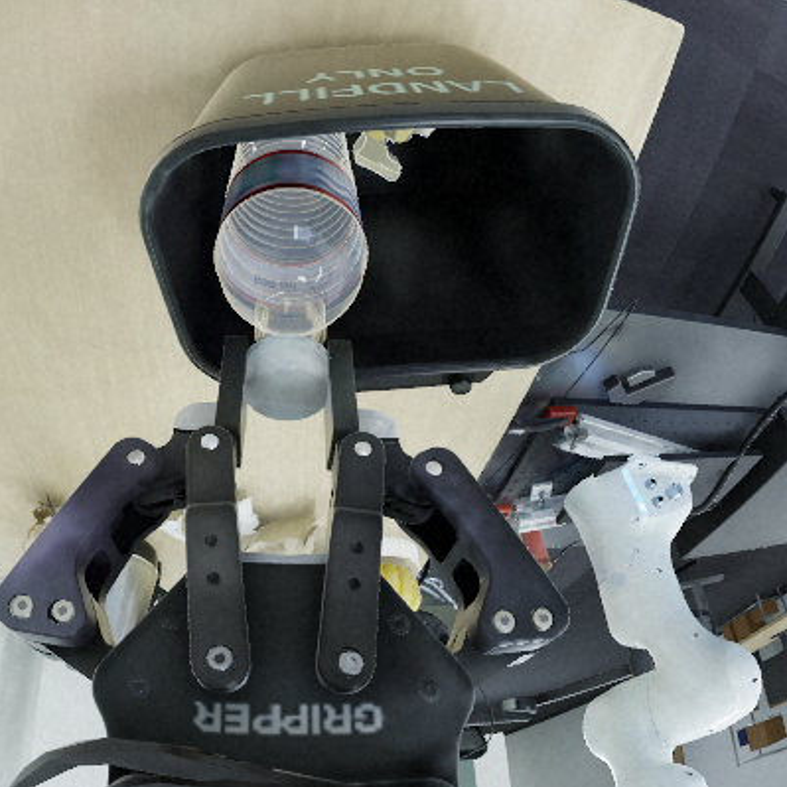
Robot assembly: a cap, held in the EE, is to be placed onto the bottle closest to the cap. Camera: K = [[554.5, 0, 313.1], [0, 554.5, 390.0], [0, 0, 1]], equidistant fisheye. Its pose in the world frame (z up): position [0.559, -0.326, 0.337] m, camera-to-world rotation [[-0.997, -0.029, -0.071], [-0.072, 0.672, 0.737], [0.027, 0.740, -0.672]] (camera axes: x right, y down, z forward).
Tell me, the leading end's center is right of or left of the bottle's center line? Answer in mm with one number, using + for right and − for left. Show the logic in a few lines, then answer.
Leading end at [287, 366], bottle at [290, 335]
Gap along the axis ≈ 19.3 mm
Pushed straight on, it lands at [287, 327]
Its miss has a component of 2.3 px left
Scale that way ≈ 2.88 px/mm
Offset = 2.3 / 2.88 = 0.8 mm
So: -0.8
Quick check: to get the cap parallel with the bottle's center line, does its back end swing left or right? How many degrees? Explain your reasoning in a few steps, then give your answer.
Leading end at [287, 366]
10 mm back along its center line: [287, 390]
If it were straight, that would be at [287, 389]
The difference has a component of 0.1 px left
At about 3.24 px/mm, that's 0.1 / 3.24 = 0.0 mm
Its back end leans asin(0.0 / 10) = 0° that way
So: 0 degrees
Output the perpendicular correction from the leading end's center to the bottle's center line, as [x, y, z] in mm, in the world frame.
[-0.9, 3.8, 0.0]
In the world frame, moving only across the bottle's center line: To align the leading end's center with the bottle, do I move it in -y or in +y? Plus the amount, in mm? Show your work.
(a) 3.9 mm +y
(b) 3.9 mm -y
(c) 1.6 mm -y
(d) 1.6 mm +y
Move right ≈ 0.8 mm, along [-1.00, -0.04, 0.00]
Move away from the camera ≈ 3.9 mm, along [-0.04, 1.00, 0.00]
y: 0.8 × -0.04 + 3.9 × 1.0 = 3.9 mm
So: a
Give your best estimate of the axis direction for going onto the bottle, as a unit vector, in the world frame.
[0.00, 0.00, -1.00]
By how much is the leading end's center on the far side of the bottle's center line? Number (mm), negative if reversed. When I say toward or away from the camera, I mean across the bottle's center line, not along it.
-3.9
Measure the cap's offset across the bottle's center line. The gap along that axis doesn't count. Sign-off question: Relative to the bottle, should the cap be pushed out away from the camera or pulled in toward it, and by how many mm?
Out away from the camera, 3.9 mm
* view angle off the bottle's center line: 42 degrees
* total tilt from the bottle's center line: 1 degree
